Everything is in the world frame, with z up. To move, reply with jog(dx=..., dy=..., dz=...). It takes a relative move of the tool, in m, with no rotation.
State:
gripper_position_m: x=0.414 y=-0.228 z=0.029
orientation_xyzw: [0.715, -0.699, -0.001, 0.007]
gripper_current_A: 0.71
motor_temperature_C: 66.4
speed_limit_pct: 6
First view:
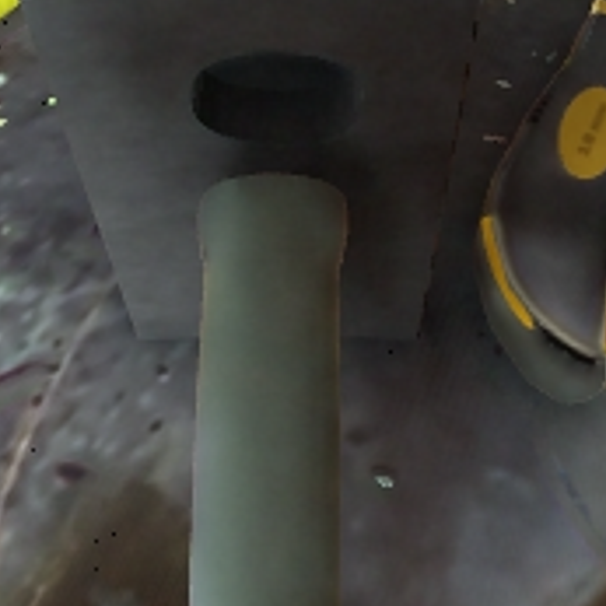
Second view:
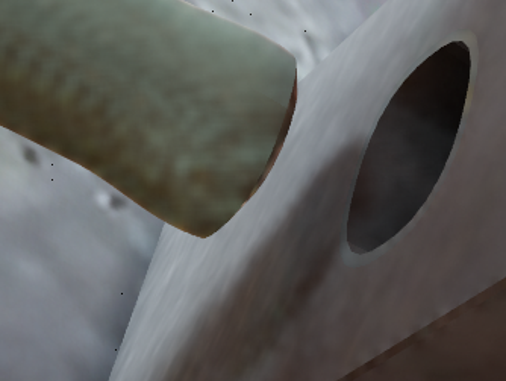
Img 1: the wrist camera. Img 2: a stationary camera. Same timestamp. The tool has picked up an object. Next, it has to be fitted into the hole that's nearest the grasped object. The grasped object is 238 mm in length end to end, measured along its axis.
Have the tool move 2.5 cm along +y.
jog(dx=0.000, dy=0.025, dz=0.000)
